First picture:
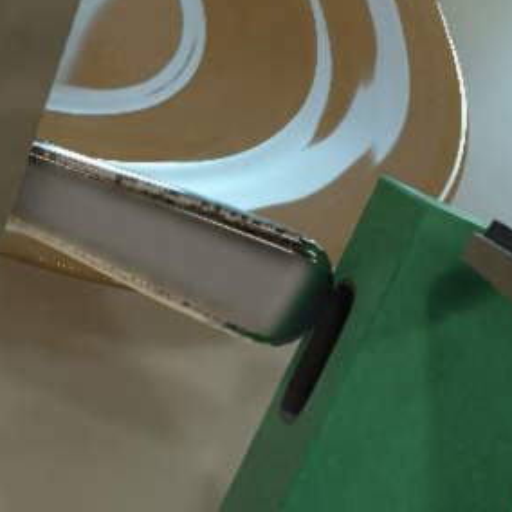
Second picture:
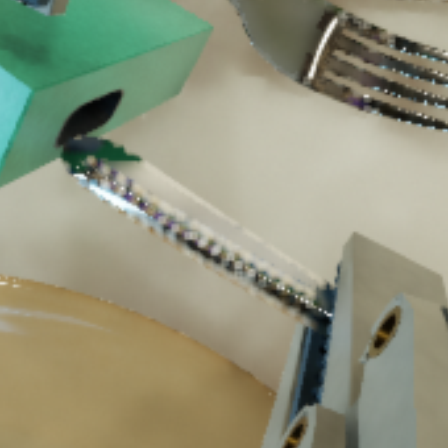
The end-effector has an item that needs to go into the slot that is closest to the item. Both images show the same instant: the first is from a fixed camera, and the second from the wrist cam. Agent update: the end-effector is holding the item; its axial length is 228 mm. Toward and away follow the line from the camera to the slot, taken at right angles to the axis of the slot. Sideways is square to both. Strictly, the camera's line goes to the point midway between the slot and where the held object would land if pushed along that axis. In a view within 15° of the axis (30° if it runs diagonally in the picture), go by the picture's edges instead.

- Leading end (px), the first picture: [321, 307]
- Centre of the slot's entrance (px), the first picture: [317, 351]
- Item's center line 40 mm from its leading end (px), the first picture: [96, 212]
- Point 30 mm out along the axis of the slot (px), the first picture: [149, 281]
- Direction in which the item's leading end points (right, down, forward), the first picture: [0.86, 0.39, 0.33]
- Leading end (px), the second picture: [72, 142]
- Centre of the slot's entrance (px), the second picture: [92, 116]
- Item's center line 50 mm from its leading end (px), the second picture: [297, 291]
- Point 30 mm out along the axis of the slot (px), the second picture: [220, 201]
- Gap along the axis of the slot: 0.9 mm
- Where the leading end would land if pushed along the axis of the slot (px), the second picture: [68, 140]
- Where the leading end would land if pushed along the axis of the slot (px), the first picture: [326, 310]
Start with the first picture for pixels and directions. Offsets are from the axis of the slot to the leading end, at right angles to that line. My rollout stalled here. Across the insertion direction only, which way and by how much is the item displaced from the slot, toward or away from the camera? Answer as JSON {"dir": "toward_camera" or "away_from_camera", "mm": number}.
{"dir": "away_from_camera", "mm": 3.1}
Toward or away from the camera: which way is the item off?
Away from the camera
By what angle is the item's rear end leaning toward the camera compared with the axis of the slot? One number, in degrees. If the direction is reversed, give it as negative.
-0.3
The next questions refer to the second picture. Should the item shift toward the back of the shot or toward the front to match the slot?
Toward the back
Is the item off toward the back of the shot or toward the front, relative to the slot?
Toward the front
